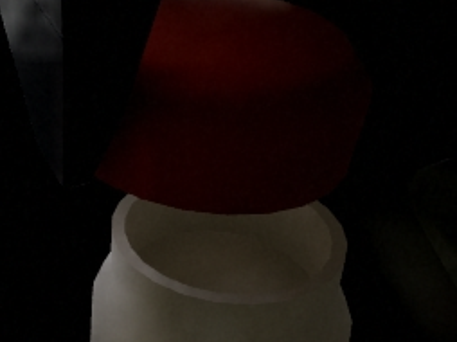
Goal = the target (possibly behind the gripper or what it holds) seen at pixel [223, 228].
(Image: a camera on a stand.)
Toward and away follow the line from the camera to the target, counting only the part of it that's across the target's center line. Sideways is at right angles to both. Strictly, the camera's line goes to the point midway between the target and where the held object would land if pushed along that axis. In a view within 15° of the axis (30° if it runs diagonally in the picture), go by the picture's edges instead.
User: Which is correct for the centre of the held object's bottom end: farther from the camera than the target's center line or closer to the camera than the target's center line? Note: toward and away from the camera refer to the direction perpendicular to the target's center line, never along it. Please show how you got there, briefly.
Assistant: Leading end at [196, 133], target at [223, 228]
Gap along the axis ≈ 13.8 mm
Pushed straight on, it lands at [189, 206]
Its miss has a component of 18.9 px farther from the camera
Scale that way ≈ 3.71 px/mm
Offset = 18.9 / 3.71 = 5.1 mm
=> farther
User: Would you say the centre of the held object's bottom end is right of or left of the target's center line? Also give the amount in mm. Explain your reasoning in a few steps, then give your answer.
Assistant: Leading end at [196, 133], target at [223, 228]
Gap along the axis ≈ 13.8 mm
Pushed straight on, it lands at [189, 206]
Its miss has a component of 36.1 px left
Scale that way ≈ 6.73 px/mm
Offset = 36.1 / 6.73 = 5.4 mm
=> 5.4 mm left
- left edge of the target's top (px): [111, 216]
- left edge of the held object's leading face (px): [59, 113]
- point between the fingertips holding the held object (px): [198, 136]
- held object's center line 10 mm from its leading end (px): [208, 75]
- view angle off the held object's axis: 61°
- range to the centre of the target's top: 13.3 cm
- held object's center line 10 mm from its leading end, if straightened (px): [201, 75]
